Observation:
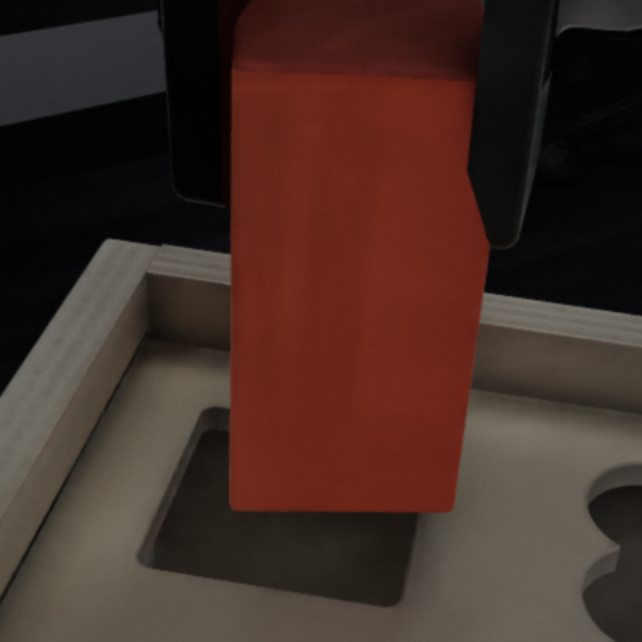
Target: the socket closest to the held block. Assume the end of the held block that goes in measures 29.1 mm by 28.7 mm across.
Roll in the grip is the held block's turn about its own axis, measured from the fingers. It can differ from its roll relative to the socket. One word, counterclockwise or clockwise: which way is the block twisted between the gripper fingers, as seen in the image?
counterclockwise

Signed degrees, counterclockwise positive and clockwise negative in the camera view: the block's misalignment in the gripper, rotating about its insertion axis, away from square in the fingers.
15°

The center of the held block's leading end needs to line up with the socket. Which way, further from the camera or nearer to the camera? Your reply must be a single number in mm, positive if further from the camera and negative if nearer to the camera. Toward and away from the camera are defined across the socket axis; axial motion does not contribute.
-1.7

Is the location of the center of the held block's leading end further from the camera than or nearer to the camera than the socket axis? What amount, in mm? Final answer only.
Further, 1.7 mm

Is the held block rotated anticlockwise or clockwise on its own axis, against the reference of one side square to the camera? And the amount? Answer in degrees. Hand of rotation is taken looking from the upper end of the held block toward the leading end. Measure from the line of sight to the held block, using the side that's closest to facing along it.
Anticlockwise, 5 degrees

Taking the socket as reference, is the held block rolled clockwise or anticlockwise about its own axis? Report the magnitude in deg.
Anticlockwise, 13 degrees

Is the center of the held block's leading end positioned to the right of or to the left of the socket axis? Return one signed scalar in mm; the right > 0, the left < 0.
+5.5

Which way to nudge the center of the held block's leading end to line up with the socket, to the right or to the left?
Left
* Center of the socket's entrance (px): (293, 499)
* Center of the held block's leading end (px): (337, 444)
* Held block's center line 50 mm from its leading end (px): (357, 103)
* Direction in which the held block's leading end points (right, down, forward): [-0.07, 0.81, 0.58]

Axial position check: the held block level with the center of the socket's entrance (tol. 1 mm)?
No
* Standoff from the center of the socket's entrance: 8.7 mm
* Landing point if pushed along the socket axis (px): (333, 493)
